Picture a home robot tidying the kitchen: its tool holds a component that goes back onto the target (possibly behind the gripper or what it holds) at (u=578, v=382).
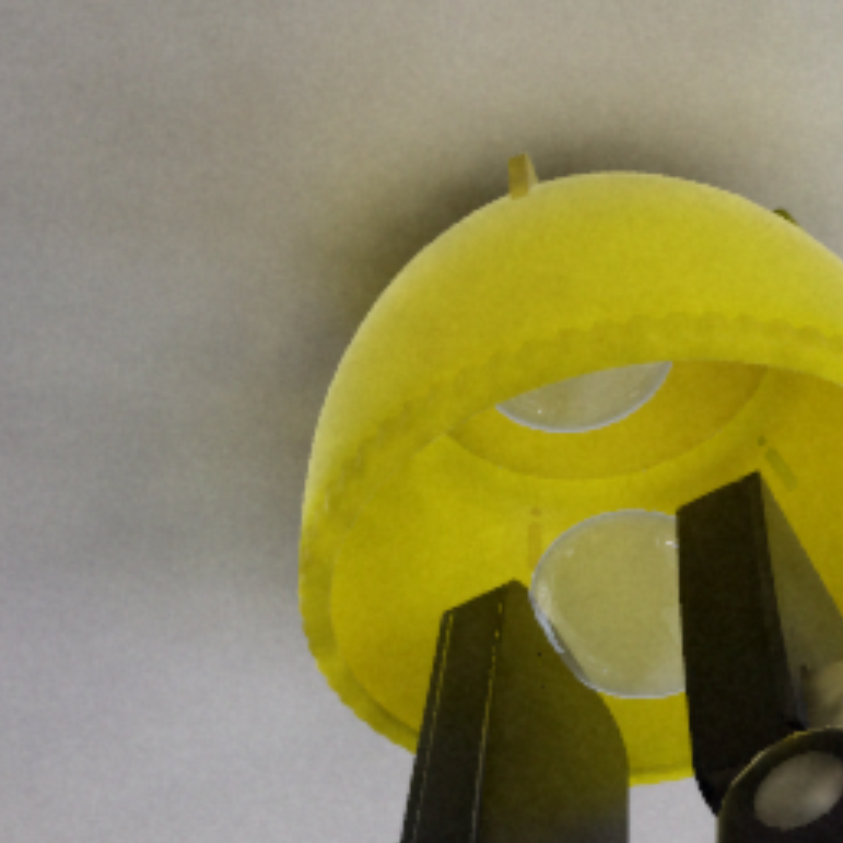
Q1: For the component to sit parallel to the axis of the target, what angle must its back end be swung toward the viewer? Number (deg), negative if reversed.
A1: -12

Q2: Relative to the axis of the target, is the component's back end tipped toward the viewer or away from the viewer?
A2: Toward
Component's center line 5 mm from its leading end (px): (638, 624)

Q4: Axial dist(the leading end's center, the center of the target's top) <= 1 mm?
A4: No
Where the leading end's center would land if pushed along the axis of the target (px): (606, 442)
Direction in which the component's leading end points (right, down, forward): [-0.05, -0.63, 0.78]
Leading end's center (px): (635, 589)
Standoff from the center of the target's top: 19.0 mm

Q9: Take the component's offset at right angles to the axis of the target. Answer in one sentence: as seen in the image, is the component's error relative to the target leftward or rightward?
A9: Its error is rightward.

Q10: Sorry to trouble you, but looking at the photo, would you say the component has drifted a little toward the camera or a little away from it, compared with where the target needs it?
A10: away

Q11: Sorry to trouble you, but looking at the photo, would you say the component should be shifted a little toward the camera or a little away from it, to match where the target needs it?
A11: toward
